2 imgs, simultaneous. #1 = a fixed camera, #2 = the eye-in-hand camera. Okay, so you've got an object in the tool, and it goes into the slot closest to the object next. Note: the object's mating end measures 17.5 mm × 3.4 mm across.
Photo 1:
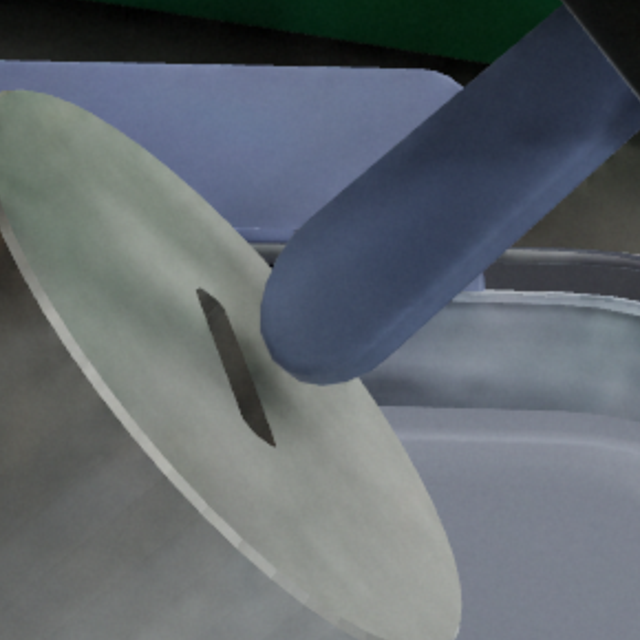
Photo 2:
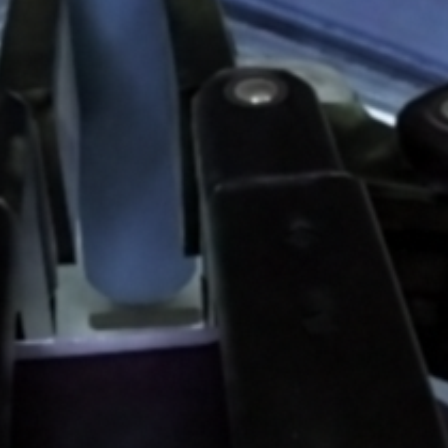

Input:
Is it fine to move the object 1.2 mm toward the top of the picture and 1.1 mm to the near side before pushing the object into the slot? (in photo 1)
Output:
No. Tilt the object's rear end 3° to the near side, pivoting on its leading end. Then make that move, and push it straight in.
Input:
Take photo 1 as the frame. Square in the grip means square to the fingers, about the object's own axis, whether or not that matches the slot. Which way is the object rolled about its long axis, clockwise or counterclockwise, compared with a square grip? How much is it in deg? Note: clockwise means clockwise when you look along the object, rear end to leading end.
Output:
0°
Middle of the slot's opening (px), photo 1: (234, 364)
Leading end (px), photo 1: (272, 353)
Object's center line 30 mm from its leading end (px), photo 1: (560, 109)
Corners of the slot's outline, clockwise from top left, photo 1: (191, 280), (224, 305), (279, 452), (245, 427)
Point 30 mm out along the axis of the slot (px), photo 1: (526, 128)
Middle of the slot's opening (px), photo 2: (145, 318)
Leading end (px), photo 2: (143, 299)
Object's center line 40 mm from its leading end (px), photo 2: (122, 80)
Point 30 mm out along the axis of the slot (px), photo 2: (142, 164)
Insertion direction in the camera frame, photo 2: [0.02, 0.78, 0.63]
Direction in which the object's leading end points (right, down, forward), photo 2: [0.07, 0.78, 0.62]
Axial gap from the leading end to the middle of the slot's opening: 2.6 mm
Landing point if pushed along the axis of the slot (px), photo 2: (144, 312)
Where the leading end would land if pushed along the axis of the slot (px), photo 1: (247, 373)
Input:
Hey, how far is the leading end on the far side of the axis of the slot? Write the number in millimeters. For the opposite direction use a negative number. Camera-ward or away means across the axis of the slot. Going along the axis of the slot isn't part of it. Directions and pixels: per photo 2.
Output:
+1.6
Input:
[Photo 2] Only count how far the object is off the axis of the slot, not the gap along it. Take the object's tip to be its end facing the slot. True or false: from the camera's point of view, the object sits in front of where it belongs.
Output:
False
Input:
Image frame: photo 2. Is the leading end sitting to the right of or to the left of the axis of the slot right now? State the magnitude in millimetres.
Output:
Left, 0.1 mm
